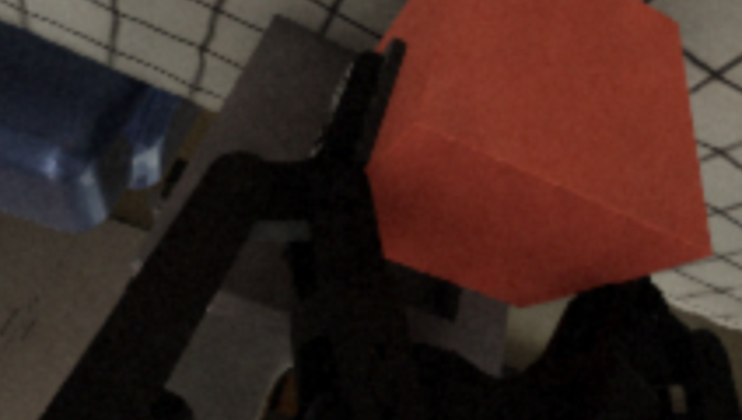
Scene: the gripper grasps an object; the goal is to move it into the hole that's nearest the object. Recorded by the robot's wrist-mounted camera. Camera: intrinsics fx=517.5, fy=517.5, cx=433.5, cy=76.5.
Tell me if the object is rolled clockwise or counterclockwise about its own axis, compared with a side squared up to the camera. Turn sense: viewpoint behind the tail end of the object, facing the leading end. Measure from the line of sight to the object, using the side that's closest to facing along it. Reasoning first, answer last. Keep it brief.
Across its leading end, its midline runs from (347, 127) to (530, 204)
Square to the camera, that would run from (379, 87) to (510, 252)
So it's rolled about 34° counterclockwise
Final answer: Counterclockwise
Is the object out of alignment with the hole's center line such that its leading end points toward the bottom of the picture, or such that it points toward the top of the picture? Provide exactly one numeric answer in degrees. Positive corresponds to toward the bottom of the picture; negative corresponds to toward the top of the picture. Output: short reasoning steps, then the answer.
Leading end at (443, 167)
50 mm back along its center line: (530, 95)
If it were straight, that would be at (529, 98)
The difference has a component of 3.3 px toward the top of the picture
At about 3.39 px/mm, that's 3.3 / 3.39 = 1.0 mm
Its tail end leans asin(1.0 / 50) = 1° that way, so its leading end points toward the bottom of the picture
Final answer: +1
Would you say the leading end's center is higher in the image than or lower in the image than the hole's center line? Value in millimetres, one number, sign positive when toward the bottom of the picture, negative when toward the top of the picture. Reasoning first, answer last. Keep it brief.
Leading end at (443, 167), hole at (396, 203)
Gap along the axis ≈ 52.7 mm
Pushed straight in, it lands at (385, 213)
Its miss has a component of 11.8 px toward the bottom of the picture
Scale that way ≈ 2.39 px/mm
Offset = 11.8 / 2.39 = 4.9 mm
Final answer: +4.9
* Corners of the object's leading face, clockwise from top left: (375, 46), (536, 121), (522, 310), (309, 233)
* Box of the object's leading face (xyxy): [309, 46, 536, 310]
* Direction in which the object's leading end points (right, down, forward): [-0.44, 0.50, 0.75]
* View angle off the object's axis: 35 degrees
